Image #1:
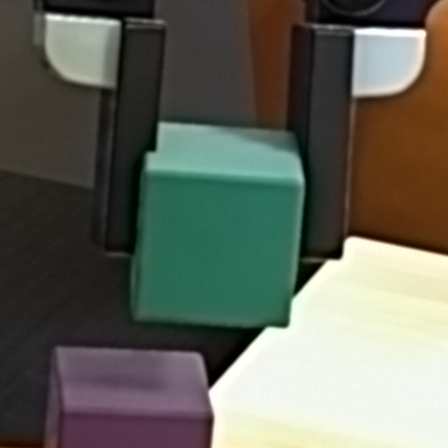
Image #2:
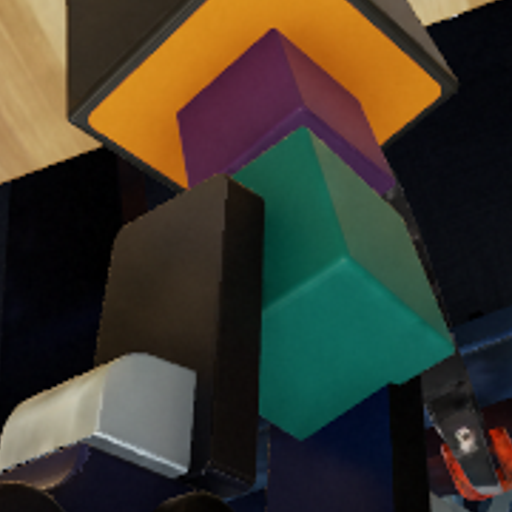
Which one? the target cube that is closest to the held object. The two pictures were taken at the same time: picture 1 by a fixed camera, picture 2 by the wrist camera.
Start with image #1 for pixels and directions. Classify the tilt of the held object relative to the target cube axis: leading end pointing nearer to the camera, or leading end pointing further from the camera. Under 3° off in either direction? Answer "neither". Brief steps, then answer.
If it were straight, the held object would be seen about 68° from end-on
It's seen about 69° from end-on
Its rear end leans 69 - 68 = 1° further from the camera, so its leading end points nearer to the camera
Answer: neither

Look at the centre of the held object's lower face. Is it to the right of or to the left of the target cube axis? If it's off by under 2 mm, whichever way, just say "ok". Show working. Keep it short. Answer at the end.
Leading end at (208, 297), target cube at (132, 379)
Gap along the axis ≈ 16.3 mm
Pushed straight on, it lands at (199, 389)
Its miss has a component of 67.9 px to the right
Scale that way ≈ 6.12 px/mm
Offset = 67.9 / 6.12 = 11.1 mm
Answer: Right

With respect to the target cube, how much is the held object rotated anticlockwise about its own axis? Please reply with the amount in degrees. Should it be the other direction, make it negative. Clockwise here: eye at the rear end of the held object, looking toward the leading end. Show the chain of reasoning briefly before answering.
Across its leading end, its midline runs from (131, 292) to (286, 302)
Matched to the target cube, that would run from (131, 294) to (286, 300)
So it's rolled about 4° clockwise
Answer: -4

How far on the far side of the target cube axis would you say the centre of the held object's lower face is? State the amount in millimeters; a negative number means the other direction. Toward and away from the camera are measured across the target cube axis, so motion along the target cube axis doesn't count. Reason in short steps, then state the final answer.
Image #1: leading end at (208, 297), target cube at (132, 379)
Image #2: leading end at (285, 218), target cube at (295, 193)
Let g be the gap along the axis, d the offset away from image #1's camera, and s the offset to the right in image #1
s ≈ 11.1 mm
In image #1 it looks 14.2 mm out along the axis: 0.92 g + 0.4 d = 14.2
In image #2 it looks -2.4 mm across the axis (right is positive): -0.93 d - 0.37 s = -2.4
Solving: g = 16.2 mm, d = -1.8 mm
Answer: -1.8

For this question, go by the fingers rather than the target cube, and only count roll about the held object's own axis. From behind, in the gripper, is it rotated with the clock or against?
with
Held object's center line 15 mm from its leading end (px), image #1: (216, 210)
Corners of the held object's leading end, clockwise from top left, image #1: (130, 265), (282, 275), (290, 331), (131, 321)
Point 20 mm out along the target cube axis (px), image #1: (142, 266)
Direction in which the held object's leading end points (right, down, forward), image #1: [-0.08, 0.94, 0.32]
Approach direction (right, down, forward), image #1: [-0.09, 0.94, 0.34]
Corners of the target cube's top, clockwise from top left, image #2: (187, 202), (302, 105), (400, 185), (288, 270)
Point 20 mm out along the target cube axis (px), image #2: (322, 281)
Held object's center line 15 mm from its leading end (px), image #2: (306, 297)
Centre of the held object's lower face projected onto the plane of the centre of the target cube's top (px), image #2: (265, 149)
